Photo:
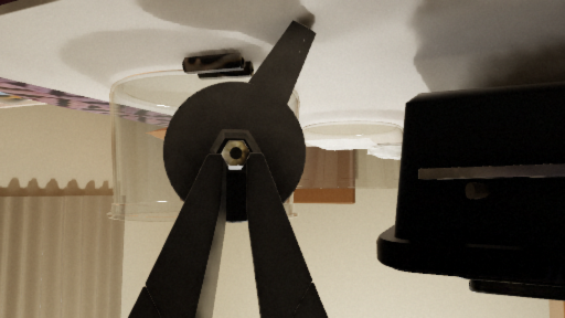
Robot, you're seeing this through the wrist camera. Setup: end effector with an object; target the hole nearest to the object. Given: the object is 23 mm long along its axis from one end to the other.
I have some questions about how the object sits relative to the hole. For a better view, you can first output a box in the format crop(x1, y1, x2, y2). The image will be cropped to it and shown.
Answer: crop(180, 100, 300, 220)
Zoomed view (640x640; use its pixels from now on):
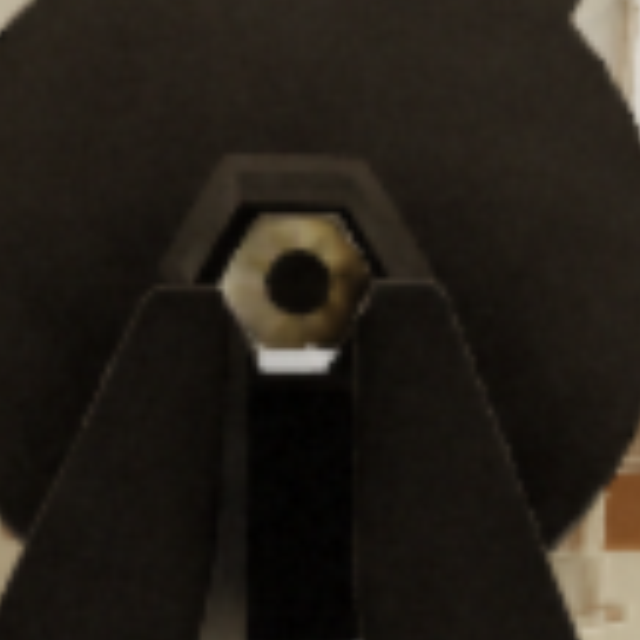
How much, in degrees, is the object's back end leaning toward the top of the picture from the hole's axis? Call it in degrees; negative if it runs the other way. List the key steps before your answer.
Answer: Leading end at (292,315)
20 mm back along its center line: (297,287)
If it were straight, that would be at (296,281)
The difference has a component of 6.3 px toward the bottom of the picture
At about 23.85 px/mm, that's 6.3 / 23.85 = 0.3 mm
Its back end leans asin(0.3 / 20) = 1° that way, so its leading end points toward the top of the picture
Final answer: -1
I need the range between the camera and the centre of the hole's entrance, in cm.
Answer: 12.5 cm
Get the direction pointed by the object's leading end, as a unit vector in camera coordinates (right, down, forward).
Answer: [-0.12, 0.06, 0.99]
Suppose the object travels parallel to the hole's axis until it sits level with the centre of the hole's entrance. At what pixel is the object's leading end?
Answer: (291,320)
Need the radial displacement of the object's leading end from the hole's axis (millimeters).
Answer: 2.6
